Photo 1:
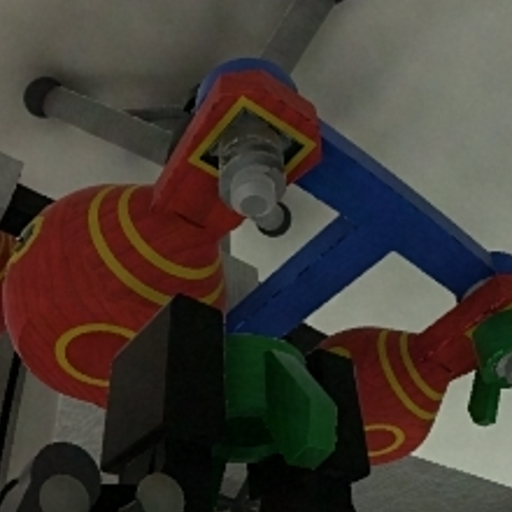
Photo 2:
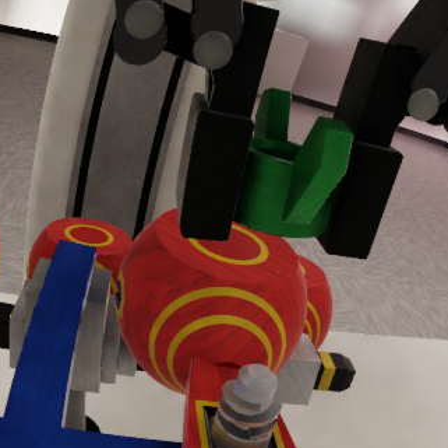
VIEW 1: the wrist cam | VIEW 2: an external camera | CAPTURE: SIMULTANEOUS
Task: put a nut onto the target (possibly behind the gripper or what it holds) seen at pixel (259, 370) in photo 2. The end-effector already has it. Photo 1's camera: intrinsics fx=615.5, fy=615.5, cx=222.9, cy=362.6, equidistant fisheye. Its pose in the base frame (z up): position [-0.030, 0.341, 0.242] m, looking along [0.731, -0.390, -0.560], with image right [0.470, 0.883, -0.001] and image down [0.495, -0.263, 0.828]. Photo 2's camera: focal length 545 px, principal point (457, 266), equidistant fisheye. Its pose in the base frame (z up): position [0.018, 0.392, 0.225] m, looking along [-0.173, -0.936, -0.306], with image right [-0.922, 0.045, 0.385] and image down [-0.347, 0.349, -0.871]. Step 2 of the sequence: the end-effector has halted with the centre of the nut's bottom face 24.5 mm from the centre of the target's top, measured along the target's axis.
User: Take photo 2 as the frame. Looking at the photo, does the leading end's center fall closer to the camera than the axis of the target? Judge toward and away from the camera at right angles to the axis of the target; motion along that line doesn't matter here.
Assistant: No
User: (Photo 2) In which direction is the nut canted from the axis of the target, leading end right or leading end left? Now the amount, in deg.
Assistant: 4° right
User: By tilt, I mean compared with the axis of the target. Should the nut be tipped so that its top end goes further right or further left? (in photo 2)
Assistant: right
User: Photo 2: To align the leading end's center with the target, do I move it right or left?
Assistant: Right
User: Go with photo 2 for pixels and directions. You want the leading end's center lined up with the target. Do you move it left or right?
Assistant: Right
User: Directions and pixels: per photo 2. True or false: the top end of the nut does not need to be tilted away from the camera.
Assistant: True
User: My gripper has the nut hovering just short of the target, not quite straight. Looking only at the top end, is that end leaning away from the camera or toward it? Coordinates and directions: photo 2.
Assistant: Away from the camera.
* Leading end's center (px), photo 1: (240, 366)
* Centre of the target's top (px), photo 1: (253, 206)
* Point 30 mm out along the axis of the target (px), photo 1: (260, 368)
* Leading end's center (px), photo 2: (273, 217)
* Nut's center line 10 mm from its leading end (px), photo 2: (288, 157)
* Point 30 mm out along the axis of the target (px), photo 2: (308, 207)
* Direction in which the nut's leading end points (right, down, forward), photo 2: [-0.32, 0.90, 0.30]
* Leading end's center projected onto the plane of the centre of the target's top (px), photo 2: (238, 343)
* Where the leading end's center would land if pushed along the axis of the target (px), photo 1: (238, 241)
